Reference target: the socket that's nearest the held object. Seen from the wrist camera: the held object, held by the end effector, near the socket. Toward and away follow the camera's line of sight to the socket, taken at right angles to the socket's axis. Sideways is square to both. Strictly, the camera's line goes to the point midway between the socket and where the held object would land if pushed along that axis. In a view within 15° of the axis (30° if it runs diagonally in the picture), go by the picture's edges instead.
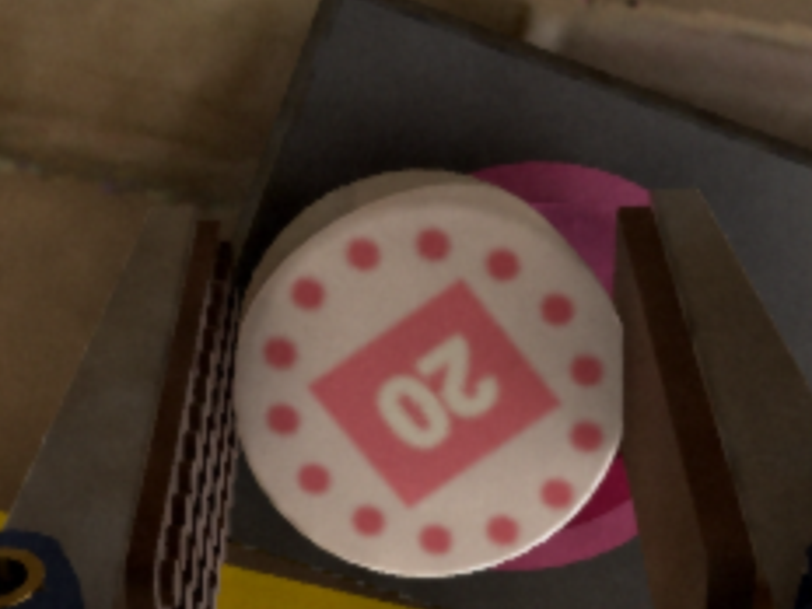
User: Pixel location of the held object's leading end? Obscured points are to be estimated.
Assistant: (417, 348)
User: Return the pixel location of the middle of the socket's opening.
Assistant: (529, 373)
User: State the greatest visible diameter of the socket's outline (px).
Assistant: 356
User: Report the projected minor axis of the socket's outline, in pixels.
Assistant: 327
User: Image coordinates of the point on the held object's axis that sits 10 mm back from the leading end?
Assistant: (427, 377)
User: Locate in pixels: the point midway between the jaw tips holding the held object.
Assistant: (425, 310)
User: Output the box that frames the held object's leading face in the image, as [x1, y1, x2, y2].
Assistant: [236, 169, 595, 517]
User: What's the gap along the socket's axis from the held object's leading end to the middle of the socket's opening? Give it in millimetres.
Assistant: 9.1 mm
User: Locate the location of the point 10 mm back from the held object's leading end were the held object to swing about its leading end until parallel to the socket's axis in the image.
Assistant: (429, 383)
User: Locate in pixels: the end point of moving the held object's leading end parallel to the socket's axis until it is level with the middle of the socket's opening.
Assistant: (406, 319)
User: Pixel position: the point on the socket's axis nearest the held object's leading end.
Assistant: (545, 404)
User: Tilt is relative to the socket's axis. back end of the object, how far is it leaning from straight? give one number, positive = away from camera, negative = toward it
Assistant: -3°
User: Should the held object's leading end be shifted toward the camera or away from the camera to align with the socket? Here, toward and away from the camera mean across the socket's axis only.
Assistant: away
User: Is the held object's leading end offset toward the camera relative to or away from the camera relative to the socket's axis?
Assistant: toward
